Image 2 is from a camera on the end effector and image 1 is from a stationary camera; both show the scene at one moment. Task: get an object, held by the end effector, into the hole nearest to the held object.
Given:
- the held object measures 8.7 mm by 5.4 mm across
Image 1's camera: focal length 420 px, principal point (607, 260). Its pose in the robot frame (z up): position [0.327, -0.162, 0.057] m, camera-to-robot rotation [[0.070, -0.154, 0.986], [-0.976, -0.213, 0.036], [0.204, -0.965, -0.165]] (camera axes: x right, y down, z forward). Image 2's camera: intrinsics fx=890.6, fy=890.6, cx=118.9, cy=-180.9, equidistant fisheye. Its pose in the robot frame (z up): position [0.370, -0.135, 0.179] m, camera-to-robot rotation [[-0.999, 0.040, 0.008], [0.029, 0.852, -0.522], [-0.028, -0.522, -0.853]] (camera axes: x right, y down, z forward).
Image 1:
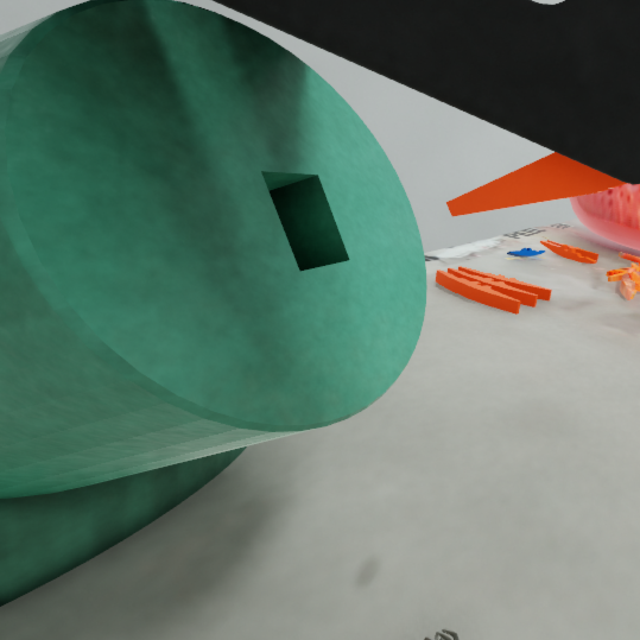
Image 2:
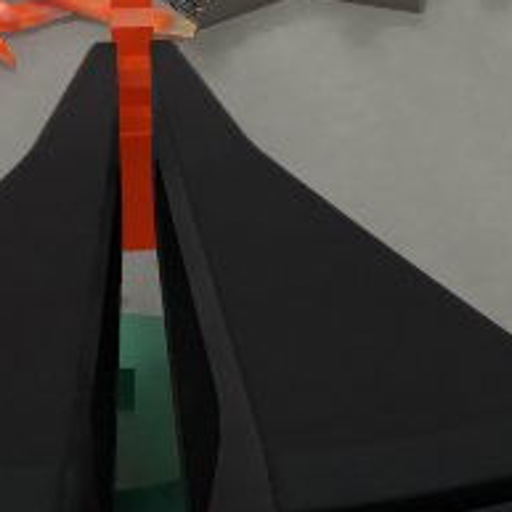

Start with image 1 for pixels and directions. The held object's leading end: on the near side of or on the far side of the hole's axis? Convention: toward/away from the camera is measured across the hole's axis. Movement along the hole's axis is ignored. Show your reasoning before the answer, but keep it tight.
Image 1: leading end at (461, 209), hole at (309, 219)
Image 2: leading end at (138, 247), hole at (105, 388)
Let g be the gap along the axis, d the offset away from image 1's camera, and s the offset downward in image 1
s ≈ 3.8 mm
In image 1 it looks 12.6 mm out along the axis: 0.78 g + 0.62 d - 0.02 s = 12.6
In image 2 it looks 5.5 mm across the axis (right is positive): -1.0 d - 0.08 s = 5.5
Solving: g = 20.9 mm, d = -5.8 mm
Final answer: Near side
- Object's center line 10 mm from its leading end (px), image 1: (546, 172)
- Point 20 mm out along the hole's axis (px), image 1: (460, 172)
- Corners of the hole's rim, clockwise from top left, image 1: (261, 171), (318, 174), (349, 260), (300, 271)
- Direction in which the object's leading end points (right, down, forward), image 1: [-0.92, 0.37, 0.13]
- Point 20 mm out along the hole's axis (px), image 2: (99, 268)
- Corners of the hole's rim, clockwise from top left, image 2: (77, 368), (134, 367), (134, 410), (72, 411)
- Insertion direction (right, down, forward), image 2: [0.03, 1.00, -0.06]
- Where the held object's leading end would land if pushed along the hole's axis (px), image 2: (142, 372)
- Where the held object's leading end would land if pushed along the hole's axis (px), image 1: (287, 262)
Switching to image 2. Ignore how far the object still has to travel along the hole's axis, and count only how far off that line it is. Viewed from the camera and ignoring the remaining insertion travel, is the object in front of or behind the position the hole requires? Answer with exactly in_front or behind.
behind
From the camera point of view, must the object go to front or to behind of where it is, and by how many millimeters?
To front, 4.4 mm
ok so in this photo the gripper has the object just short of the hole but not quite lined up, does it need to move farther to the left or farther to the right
farther to the left
